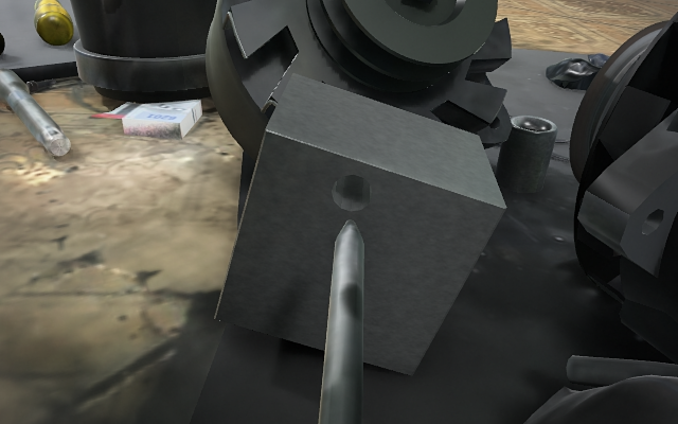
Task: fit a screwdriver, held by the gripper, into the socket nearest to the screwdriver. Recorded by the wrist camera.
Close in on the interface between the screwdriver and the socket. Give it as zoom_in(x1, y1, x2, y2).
zoom_in(220, 100, 440, 320)
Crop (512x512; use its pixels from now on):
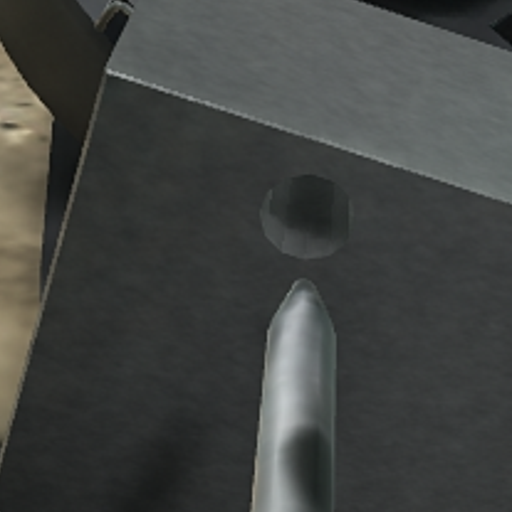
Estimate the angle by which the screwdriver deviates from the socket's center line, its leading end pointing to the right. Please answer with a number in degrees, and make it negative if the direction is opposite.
-1
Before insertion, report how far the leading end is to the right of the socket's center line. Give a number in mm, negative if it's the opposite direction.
0.3
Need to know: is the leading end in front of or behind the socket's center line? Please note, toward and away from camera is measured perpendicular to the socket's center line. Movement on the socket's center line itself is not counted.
in front
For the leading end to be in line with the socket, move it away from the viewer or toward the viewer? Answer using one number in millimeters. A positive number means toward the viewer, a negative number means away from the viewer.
-4.8
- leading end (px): (303, 287)
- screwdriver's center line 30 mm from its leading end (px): (294, 477)
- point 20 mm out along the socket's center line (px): (298, 308)
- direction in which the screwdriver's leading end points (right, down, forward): [0.04, -0.49, 0.87]
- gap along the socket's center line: 23.6 mm
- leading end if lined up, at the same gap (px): (296, 327)
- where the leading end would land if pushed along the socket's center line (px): (314, 181)
